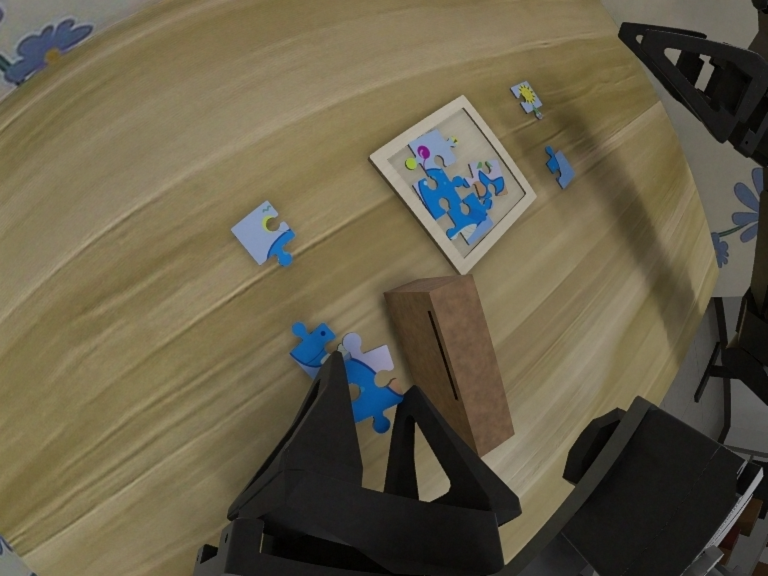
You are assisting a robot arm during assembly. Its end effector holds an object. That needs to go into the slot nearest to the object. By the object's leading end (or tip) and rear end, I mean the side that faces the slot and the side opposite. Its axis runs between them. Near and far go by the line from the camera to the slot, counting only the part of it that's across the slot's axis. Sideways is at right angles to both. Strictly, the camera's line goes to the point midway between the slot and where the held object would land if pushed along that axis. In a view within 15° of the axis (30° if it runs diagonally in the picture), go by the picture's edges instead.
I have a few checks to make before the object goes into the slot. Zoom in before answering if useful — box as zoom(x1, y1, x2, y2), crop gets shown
zoom(280, 240, 480, 440)
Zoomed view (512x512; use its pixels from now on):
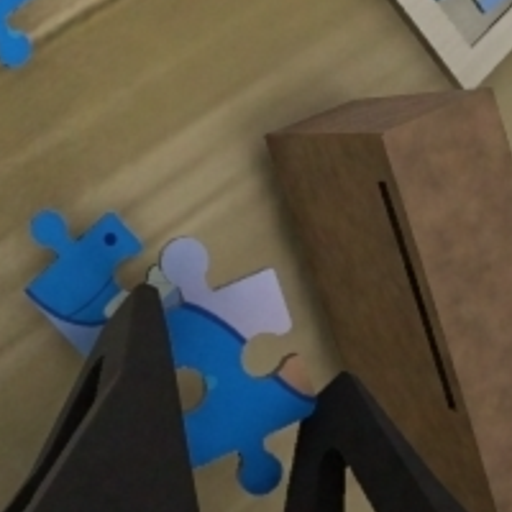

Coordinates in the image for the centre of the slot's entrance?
(419, 301)

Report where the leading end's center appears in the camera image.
(295, 339)

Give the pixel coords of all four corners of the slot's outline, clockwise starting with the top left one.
(376, 180), (385, 181), (458, 413), (449, 409)

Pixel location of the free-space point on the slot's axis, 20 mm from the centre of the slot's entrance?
(338, 342)

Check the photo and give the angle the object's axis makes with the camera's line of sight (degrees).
73°

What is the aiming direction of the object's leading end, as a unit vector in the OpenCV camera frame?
[0.88, -0.32, 0.35]

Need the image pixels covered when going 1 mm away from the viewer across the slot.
2.0

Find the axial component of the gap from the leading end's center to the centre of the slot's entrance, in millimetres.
30.9 mm

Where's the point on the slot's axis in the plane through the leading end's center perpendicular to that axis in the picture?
(291, 364)

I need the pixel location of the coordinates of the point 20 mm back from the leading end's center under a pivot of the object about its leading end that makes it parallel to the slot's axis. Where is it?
(199, 384)

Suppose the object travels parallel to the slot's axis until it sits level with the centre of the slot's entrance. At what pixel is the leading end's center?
(429, 274)

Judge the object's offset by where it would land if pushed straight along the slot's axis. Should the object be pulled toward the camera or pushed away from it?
pushed

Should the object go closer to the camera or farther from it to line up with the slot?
Farther
